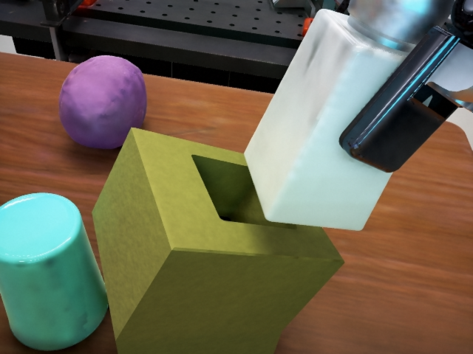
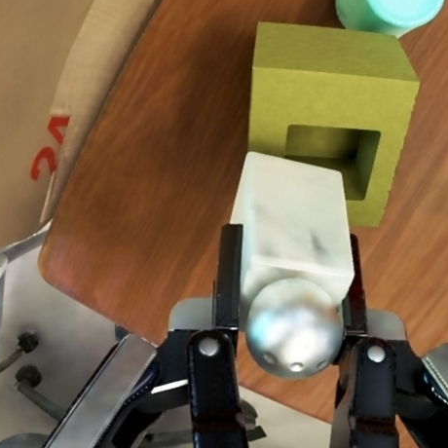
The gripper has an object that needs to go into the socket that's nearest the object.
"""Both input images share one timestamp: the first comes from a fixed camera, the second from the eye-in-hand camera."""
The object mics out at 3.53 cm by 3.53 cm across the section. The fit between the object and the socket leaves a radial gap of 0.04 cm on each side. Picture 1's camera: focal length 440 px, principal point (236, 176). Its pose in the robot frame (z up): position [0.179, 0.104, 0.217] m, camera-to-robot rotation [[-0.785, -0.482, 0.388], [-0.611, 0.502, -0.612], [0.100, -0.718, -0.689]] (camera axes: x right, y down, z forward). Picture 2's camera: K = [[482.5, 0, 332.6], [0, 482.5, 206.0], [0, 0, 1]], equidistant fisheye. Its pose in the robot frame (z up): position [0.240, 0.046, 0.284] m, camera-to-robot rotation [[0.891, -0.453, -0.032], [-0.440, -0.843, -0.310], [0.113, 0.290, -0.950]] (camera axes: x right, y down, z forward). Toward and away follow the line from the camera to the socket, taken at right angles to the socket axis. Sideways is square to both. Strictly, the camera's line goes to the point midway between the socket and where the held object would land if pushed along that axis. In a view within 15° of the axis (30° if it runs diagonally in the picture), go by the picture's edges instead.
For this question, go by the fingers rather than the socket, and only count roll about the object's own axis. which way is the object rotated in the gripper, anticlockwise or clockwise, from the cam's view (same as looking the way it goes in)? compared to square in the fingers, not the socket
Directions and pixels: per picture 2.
clockwise
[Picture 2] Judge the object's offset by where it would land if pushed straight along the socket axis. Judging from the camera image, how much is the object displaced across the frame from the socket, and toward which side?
18.7 mm toward the left
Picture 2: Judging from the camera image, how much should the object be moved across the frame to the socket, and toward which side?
18.7 mm toward the right
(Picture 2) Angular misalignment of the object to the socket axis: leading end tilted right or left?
left
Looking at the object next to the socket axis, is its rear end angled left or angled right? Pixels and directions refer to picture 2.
right
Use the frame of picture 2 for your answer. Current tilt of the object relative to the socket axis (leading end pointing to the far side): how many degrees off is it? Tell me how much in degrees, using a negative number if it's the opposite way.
11
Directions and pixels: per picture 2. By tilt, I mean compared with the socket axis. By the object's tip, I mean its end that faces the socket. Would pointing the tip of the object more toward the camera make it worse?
No
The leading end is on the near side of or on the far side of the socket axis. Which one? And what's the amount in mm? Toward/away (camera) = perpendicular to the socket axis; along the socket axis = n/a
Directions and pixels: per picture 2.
far side, 1.7 mm
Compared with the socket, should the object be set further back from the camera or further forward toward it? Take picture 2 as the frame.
Further forward
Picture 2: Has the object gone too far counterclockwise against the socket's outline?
No
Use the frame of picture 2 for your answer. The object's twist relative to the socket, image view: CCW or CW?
CW
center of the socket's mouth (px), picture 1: (243, 191)
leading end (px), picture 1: (299, 191)
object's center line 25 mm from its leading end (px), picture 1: (330, 132)
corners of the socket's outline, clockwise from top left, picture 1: (190, 153), (261, 169), (298, 229), (220, 220)
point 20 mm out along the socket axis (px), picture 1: (270, 151)
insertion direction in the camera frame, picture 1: [-0.48, 0.74, 0.47]
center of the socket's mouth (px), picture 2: (328, 165)
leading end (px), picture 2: (283, 201)
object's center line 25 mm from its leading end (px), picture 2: (286, 240)
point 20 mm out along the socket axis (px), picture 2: (333, 198)
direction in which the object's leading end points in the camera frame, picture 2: [-0.12, -0.52, 0.85]
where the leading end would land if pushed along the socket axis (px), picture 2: (282, 172)
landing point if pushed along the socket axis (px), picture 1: (272, 226)
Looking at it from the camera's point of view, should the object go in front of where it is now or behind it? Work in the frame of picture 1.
behind
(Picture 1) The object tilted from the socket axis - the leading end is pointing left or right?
right
